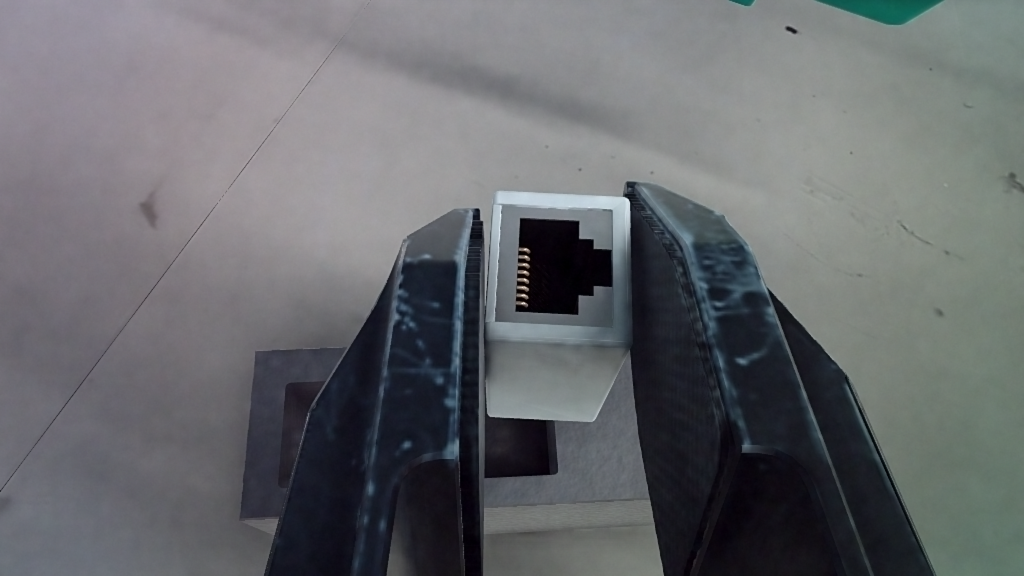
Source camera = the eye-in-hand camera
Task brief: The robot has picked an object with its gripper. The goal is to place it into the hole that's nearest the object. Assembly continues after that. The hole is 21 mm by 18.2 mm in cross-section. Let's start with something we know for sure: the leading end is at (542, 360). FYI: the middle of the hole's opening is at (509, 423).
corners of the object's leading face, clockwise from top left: (494, 301), (595, 306), (595, 423), (486, 417)
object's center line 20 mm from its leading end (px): (551, 312)
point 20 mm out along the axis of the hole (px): (510, 394)

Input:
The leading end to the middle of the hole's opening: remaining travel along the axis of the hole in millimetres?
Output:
Unclear from nearly end-on: probably 28 to 44 mm. A side view would help.
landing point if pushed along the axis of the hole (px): (533, 415)
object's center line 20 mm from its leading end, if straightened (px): (551, 311)

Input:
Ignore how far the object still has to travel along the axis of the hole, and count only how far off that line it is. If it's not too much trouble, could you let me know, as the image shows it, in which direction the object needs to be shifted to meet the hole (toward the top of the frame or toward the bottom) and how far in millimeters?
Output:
Toward the bottom of the frame, 1.5 mm

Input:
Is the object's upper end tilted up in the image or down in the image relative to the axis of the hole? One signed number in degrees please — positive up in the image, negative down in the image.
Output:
-1

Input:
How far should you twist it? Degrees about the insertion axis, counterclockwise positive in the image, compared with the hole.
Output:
+6

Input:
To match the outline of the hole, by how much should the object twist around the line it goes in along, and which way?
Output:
Anticlockwise, 6°.
